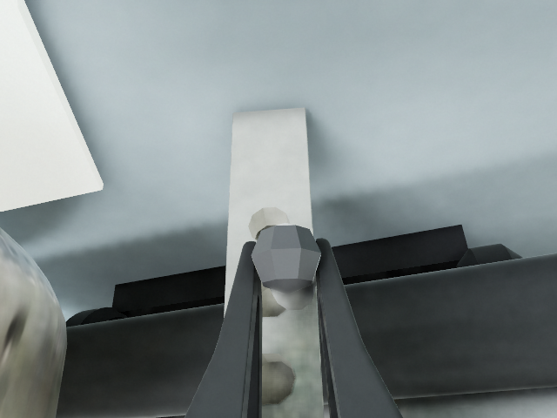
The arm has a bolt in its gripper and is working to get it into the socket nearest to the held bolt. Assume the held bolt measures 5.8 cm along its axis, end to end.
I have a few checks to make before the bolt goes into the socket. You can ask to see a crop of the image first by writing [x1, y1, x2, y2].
[220, 150, 400, 330]
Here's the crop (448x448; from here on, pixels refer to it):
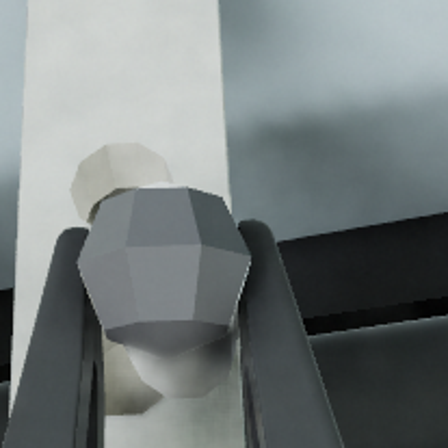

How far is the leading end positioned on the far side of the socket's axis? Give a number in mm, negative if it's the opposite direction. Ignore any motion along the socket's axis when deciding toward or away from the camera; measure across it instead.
-2.3

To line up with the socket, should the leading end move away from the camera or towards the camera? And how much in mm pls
2.3 mm away

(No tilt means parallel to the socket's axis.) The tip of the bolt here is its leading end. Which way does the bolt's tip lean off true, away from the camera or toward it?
Away

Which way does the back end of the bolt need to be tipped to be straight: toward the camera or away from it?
The back end needs to be tipped away from the camera.

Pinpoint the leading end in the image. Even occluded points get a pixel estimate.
(183, 347)

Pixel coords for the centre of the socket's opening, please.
(123, 361)

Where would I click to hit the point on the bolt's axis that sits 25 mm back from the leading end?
(176, 313)

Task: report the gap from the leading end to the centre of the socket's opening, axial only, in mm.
5.9

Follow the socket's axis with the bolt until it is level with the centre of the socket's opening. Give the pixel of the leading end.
(186, 359)

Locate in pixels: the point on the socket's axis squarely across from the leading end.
(119, 348)
